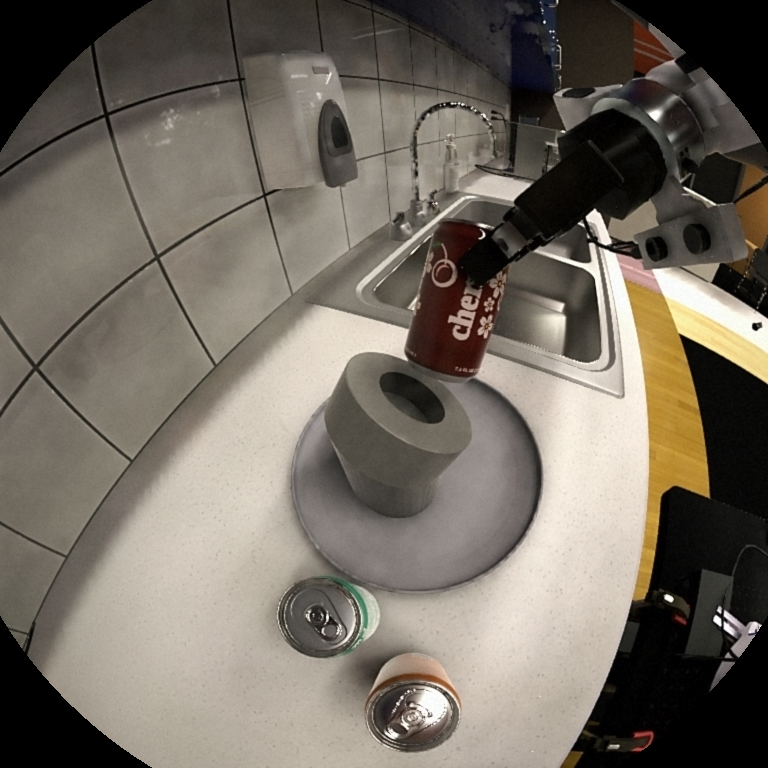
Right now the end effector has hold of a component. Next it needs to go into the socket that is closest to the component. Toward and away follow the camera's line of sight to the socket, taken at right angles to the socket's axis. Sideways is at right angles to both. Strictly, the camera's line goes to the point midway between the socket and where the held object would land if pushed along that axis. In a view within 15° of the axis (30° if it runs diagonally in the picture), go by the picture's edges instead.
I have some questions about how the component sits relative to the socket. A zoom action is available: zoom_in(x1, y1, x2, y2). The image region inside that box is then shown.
zoom_in(280, 100, 630, 450)
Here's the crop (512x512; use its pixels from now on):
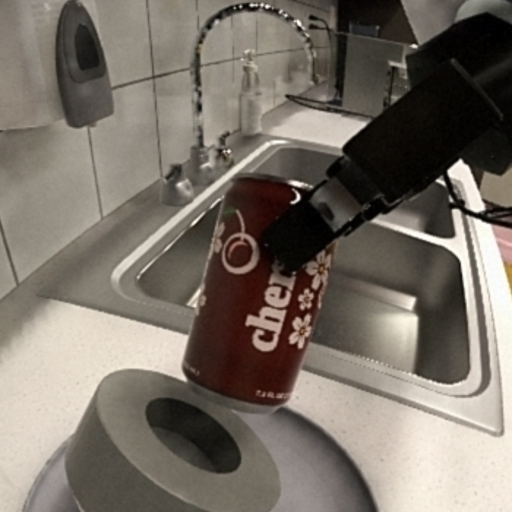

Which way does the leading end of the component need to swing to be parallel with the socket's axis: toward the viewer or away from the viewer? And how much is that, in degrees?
away, 5°

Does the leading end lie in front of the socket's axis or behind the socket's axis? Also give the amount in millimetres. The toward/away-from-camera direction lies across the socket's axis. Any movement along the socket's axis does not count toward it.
in front, 2 mm

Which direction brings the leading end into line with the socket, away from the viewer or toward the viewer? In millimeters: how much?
away, 2 mm

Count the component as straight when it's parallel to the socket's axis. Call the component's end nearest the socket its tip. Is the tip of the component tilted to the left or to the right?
The tip is tilted to the right.

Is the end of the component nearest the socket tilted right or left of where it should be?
right

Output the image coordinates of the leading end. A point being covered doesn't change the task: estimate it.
[231, 396]

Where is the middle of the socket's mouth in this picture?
[194, 433]

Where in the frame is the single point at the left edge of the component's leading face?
[187, 381]

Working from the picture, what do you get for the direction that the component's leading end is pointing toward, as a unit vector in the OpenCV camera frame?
[-0.23, 0.91, 0.35]

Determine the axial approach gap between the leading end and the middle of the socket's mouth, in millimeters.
30 mm

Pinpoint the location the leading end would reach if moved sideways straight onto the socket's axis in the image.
[224, 389]

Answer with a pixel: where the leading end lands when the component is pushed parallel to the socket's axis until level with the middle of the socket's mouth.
[201, 439]

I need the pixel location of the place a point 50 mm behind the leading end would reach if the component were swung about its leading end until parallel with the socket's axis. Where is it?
[287, 314]
